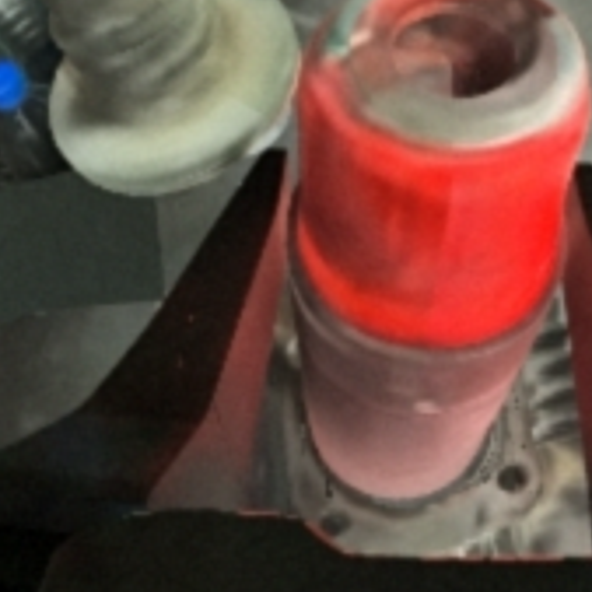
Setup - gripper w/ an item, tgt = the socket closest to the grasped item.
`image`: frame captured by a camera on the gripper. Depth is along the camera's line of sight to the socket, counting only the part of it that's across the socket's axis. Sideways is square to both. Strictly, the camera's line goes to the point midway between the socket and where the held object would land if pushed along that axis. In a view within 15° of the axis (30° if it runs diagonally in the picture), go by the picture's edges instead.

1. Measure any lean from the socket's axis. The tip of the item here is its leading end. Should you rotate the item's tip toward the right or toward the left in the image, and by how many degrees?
Toward the right, 12°
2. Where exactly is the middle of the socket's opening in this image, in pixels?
[404, 423]
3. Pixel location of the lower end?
[397, 413]
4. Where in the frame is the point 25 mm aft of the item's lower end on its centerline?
[402, 380]
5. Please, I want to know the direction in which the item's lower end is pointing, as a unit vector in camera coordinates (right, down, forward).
[-0.04, 0.50, 0.87]
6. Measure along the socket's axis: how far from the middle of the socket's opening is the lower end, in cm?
Can't tell exactly from this far: probably 0.00 to 2.30 cm. A closer look would settle it.
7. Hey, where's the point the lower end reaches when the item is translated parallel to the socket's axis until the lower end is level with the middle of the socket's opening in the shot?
[403, 424]
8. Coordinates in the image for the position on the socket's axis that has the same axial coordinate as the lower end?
[398, 412]
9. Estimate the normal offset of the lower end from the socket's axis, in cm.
0.05
